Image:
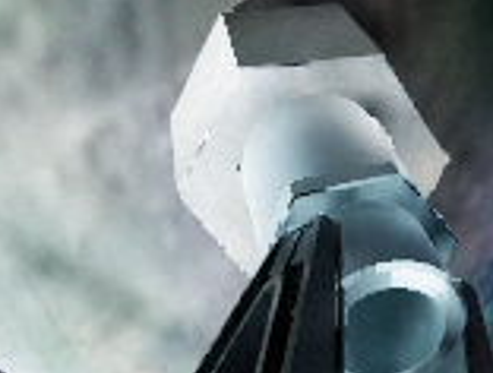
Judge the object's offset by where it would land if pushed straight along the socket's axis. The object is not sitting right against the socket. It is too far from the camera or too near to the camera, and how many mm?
Too near to the camera, by 4.7 mm.
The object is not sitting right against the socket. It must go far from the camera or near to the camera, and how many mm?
Far from the camera, by 4.7 mm.
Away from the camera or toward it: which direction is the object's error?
Toward the camera.
